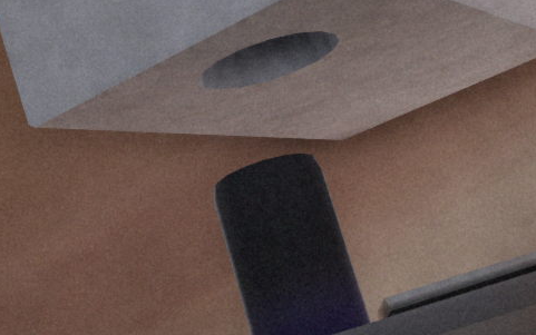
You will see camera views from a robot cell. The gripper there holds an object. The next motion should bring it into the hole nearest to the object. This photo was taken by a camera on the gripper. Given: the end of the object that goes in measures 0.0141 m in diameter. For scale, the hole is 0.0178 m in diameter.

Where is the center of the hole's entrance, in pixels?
[269, 61]
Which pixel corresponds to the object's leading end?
[264, 174]
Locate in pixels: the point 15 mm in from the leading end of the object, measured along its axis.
[301, 289]
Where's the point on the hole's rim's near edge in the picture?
[264, 40]
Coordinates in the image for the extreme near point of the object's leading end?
[259, 160]
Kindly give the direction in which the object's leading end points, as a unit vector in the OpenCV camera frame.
[-0.30, -0.95, 0.12]
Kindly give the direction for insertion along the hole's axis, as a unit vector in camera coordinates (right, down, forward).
[-0.30, -0.95, 0.04]
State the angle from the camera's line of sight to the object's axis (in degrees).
75°
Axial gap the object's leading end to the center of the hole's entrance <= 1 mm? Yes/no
No
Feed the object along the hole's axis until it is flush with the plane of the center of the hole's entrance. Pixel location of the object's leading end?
[232, 72]
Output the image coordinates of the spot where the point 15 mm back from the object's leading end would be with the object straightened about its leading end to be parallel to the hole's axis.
[300, 290]
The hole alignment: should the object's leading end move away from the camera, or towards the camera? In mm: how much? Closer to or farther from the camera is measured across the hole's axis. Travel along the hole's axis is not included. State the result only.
Away, 0.2 mm
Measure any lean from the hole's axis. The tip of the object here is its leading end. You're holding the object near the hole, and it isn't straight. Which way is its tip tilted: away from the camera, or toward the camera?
away
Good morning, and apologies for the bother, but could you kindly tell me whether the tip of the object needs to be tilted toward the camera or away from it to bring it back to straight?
Toward
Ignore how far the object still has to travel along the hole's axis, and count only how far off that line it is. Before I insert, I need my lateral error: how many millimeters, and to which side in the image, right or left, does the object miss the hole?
4.7 mm, left
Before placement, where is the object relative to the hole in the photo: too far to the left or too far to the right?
It's too far to the left.
